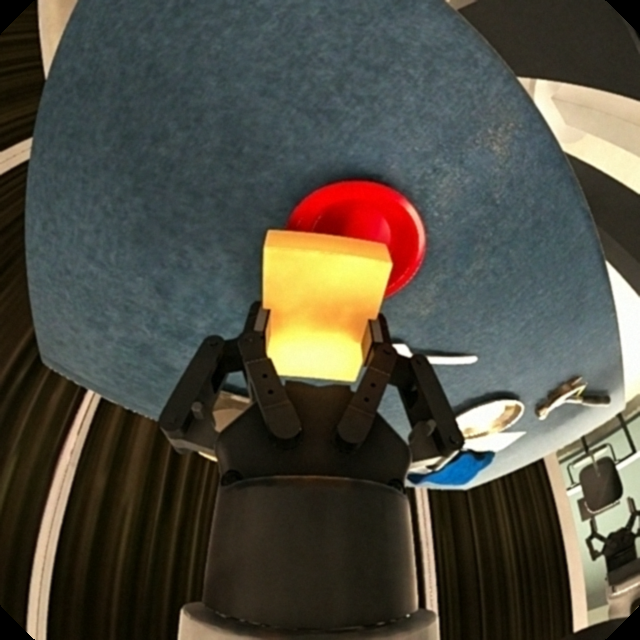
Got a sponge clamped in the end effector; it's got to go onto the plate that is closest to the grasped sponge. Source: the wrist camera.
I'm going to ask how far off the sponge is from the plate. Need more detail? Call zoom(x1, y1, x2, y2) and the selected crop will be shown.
zoom(210, 100, 550, 440)
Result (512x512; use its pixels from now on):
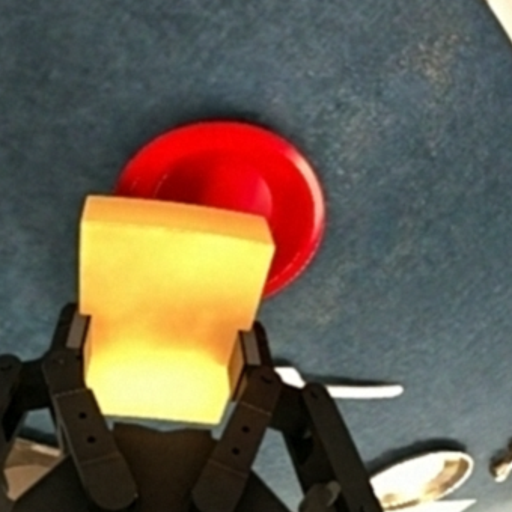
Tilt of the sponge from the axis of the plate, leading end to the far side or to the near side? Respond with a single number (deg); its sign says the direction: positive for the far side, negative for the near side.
4
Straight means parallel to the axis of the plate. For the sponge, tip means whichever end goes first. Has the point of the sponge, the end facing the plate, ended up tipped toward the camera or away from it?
Away from it
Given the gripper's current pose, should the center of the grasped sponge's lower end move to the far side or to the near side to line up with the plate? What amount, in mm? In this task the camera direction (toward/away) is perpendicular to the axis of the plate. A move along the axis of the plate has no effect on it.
27.4 mm to the near side
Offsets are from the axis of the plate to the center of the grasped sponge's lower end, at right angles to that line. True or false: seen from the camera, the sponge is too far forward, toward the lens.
False
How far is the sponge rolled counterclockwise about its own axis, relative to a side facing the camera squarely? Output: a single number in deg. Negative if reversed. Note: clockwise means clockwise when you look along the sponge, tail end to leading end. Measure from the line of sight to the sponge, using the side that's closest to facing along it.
-5
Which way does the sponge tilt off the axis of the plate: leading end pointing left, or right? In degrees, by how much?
0 degrees
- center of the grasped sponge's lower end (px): (164, 307)
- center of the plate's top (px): (219, 226)
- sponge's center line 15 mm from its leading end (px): (163, 329)
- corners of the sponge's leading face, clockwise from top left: (87, 194), (266, 213), (219, 390), (87, 378)
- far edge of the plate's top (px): (219, 308)
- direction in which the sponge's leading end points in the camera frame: [0.02, -0.65, 0.76]
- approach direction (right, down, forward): [0.01, -0.70, 0.72]
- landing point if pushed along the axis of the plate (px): (164, 277)
